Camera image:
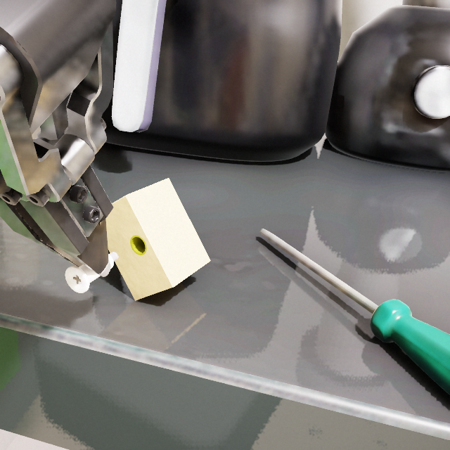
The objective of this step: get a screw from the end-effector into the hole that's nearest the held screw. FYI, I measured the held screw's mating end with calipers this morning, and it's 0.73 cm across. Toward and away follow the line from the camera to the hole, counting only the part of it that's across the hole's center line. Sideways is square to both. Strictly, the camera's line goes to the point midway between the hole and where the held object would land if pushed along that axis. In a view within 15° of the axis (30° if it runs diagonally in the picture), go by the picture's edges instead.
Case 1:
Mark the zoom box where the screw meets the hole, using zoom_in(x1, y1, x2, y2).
zoom_in(40, 190, 190, 340)
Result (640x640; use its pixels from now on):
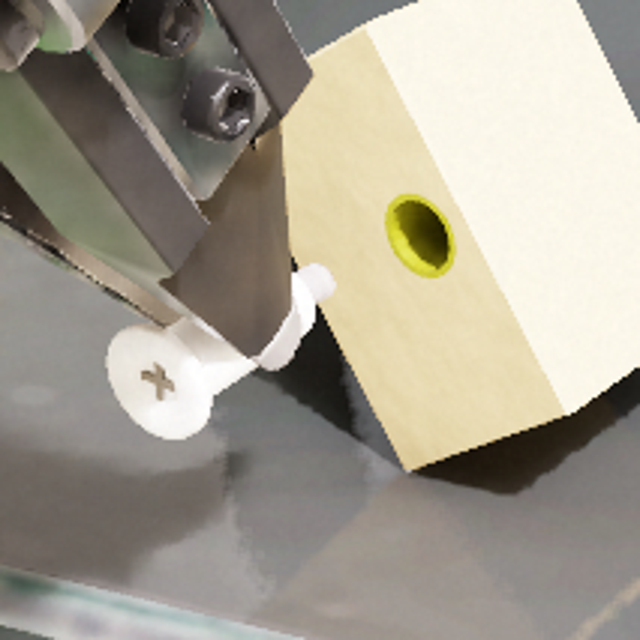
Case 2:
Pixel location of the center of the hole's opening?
[420, 236]
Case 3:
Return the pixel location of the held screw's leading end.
[321, 278]
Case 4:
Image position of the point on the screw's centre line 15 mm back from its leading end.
[217, 344]
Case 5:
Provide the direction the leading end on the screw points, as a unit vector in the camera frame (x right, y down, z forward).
[0.44, -0.35, 0.83]
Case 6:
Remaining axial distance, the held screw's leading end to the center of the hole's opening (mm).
16 mm
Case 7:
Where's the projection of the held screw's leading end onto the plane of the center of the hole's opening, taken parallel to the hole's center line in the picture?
[431, 219]
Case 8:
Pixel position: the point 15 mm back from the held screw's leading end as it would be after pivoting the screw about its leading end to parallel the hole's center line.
[206, 340]
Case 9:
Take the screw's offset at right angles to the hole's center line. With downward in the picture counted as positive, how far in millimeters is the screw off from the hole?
-1 mm
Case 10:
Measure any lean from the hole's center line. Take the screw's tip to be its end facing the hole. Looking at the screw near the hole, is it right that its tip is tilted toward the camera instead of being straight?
No
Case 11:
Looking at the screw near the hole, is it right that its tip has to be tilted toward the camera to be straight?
Yes
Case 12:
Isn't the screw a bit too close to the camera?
Yes
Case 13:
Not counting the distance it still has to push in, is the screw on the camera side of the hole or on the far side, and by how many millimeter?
On the camera side, 3 mm.
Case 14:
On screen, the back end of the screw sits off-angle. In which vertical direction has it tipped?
Down
